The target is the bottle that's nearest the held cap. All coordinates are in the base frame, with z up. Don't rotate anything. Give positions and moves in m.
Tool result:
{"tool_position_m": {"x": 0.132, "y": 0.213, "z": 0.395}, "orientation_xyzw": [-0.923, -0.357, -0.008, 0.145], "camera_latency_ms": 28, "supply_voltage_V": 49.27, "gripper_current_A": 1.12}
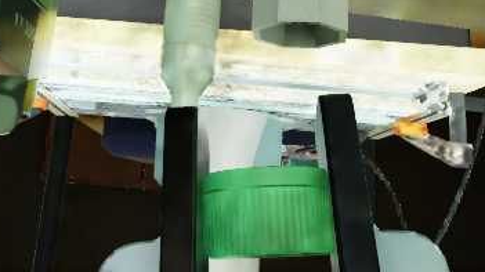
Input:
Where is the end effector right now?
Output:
{"x": 0.132, "y": 0.213, "z": 0.395}

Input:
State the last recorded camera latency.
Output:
28 ms
